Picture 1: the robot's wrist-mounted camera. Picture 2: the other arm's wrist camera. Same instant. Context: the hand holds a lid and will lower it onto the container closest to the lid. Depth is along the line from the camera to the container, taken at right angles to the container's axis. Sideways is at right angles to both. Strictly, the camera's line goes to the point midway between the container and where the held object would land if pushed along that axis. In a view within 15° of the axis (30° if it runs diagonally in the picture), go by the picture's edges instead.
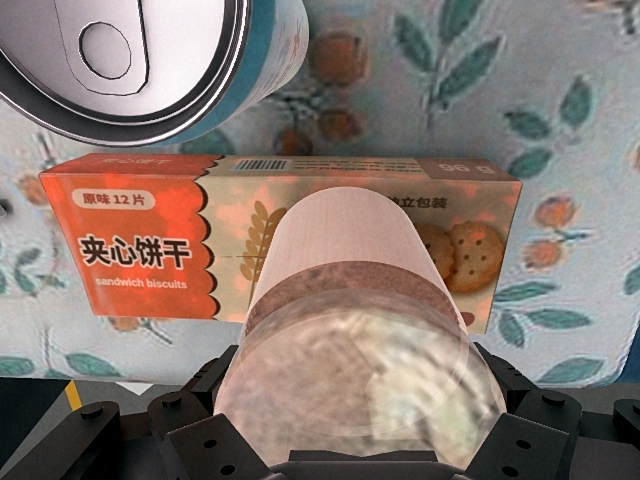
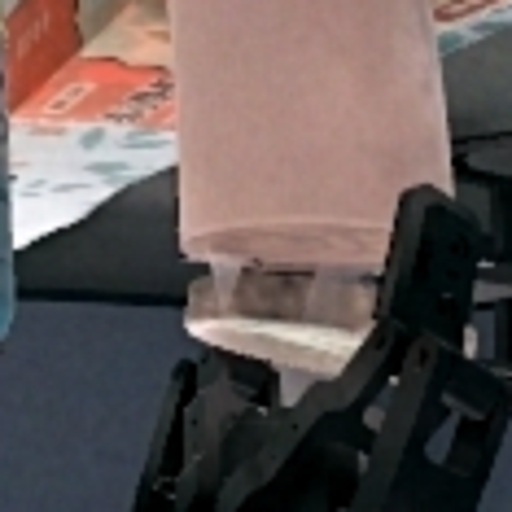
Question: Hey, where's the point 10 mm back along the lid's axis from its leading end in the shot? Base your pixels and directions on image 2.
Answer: [329, 347]
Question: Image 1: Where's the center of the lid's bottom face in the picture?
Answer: [355, 409]
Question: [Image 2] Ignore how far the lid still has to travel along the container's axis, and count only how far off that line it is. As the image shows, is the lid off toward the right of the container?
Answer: Yes
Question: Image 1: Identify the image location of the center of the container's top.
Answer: [352, 355]
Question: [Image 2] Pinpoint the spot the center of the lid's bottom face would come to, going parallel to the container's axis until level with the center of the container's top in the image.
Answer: [331, 244]
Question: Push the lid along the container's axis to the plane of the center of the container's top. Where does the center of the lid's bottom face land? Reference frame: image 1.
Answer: [352, 364]
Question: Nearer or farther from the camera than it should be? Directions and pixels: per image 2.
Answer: farther
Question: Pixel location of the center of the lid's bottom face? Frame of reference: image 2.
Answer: [333, 312]
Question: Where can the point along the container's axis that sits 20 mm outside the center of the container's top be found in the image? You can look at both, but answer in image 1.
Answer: [355, 403]
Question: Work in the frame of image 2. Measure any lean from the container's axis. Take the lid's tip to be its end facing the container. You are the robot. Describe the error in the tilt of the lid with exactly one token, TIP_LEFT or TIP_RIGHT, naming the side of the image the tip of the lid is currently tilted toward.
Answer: TIP_RIGHT
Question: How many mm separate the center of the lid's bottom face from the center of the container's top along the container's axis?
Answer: 19 mm
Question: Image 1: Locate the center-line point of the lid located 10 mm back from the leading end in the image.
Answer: [357, 435]
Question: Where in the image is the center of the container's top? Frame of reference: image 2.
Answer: [318, 243]
